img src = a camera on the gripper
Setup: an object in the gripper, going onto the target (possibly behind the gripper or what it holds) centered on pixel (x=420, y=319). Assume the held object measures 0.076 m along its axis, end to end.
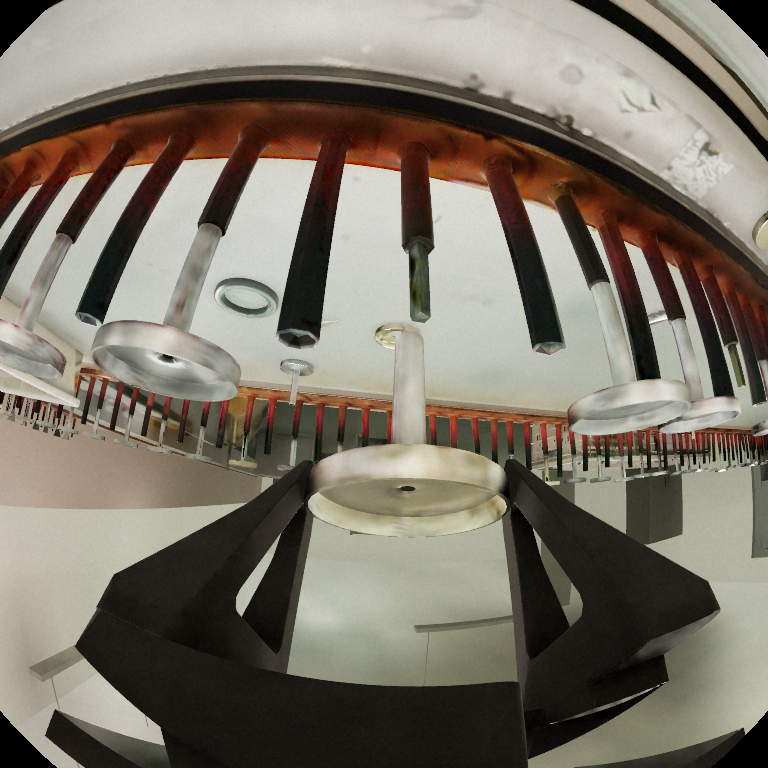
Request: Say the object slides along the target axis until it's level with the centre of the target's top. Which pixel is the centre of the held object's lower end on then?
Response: [409, 325]
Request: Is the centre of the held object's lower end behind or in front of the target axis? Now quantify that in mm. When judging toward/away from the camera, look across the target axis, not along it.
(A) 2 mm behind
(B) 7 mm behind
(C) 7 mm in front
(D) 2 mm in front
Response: B
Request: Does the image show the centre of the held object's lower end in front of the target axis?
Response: no
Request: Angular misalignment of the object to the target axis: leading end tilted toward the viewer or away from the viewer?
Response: away
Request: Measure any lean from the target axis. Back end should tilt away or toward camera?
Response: away
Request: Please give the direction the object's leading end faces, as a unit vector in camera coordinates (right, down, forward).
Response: [0.05, -0.79, 0.61]
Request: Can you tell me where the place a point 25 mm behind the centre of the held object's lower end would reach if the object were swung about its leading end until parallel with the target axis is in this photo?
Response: [407, 396]
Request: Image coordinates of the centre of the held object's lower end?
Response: [409, 341]
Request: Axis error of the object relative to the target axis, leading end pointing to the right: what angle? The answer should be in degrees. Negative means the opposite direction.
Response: -1
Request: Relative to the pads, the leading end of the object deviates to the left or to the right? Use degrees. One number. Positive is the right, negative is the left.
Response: 0
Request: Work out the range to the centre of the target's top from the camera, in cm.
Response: 15.0 cm
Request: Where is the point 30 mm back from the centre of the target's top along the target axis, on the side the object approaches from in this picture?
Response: [419, 385]
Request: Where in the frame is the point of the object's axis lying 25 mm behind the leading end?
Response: [409, 386]
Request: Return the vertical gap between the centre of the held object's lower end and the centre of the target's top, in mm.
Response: 7
